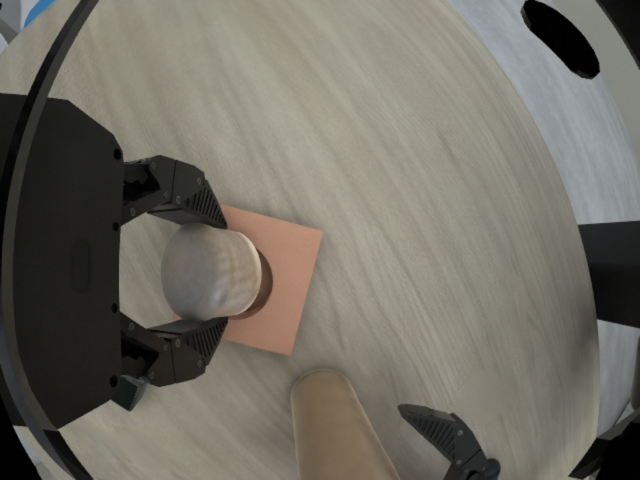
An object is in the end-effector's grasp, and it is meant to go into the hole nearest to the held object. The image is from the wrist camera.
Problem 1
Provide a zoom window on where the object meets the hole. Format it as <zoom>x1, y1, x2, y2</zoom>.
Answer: <zoom>130, 160, 330, 360</zoom>
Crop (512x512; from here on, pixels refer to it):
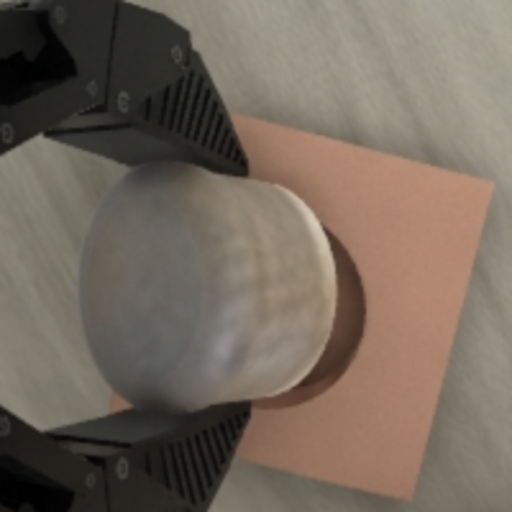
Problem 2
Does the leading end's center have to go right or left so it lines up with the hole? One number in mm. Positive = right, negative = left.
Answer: 0.1
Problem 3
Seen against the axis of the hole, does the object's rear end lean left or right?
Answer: Left
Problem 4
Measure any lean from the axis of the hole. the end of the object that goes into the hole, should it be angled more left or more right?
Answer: left
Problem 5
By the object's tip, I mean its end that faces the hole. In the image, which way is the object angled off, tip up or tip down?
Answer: Tip down
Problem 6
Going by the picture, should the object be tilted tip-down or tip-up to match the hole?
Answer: tip-up
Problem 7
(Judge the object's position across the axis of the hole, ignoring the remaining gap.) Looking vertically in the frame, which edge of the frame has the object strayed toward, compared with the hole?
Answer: The top edge
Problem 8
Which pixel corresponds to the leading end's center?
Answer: (252,289)
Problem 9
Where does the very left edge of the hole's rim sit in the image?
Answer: (164,306)
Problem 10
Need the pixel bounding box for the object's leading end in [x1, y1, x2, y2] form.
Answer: [181, 182, 338, 396]
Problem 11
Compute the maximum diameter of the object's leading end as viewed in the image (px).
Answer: 214
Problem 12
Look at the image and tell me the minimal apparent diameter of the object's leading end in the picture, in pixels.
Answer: 156
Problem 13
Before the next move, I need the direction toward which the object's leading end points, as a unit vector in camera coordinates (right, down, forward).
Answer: [0.40, 0.10, 0.91]
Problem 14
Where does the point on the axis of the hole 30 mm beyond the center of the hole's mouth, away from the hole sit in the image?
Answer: (244,322)
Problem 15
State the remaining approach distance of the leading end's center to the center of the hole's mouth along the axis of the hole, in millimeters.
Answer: Unclear when looking along the axis: about 6 to 31 mm. A side view would settle it.
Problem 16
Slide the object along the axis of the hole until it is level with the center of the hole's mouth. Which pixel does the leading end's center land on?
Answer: (261,284)
